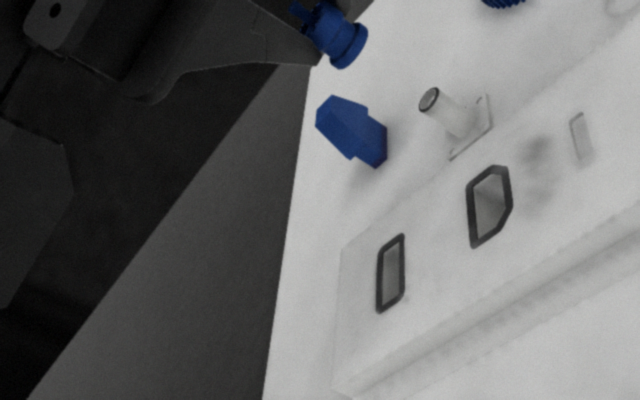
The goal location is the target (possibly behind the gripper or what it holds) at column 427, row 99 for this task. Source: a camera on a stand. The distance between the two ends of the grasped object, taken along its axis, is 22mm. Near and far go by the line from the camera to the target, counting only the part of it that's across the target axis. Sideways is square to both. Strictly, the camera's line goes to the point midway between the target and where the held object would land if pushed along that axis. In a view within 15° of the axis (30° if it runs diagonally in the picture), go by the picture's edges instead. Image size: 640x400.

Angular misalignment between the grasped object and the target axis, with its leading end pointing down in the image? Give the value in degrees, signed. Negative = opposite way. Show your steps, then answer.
Leading end at (353, 49)
20 mm back along its center line: (297, 9)
If it were straight, that would be at (297, 10)
The difference has a component of 0.6 px up in the image
At about 3.67 px/mm, that's 0.6 / 3.67 = 0.2 mm
Its back end leans asin(0.2 / 20) = 1° that way, so its leading end points down in the image
Answer: 1
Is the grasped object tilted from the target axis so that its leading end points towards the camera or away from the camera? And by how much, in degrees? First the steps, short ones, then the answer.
If it were straight, the grasped object would be seen about 71° from end-on
It's seen about 71° from end-on
Its back end leans 71 - 71 = 0°
Answer: 0°
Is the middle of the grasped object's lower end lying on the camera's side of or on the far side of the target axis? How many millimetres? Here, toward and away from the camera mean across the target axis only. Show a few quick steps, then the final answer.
Leading end at (353, 49), target at (427, 99)
Gap along the axis ≈ 25.0 mm
Pushed straight on, it lands at (417, 94)
Its miss has a component of 10.8 px away from the camera
Scale that way ≈ 1.42 px/mm
Offset = 10.8 / 1.42 = 7.6 mm
Answer: 7.6 mm to the far side
